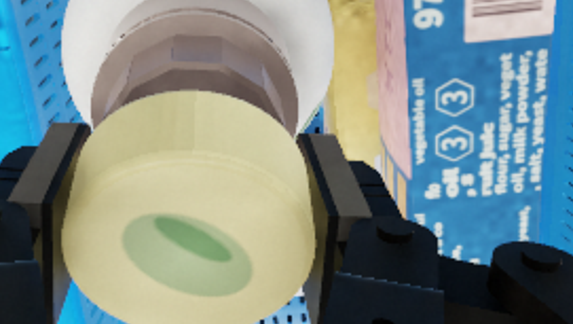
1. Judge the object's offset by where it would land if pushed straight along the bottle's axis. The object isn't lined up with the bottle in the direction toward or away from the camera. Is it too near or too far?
Too far
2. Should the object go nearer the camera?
Yes
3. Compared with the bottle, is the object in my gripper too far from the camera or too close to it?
It's too far from the camera.
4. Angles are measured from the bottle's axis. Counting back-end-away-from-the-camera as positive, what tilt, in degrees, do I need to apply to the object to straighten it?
-11 degrees
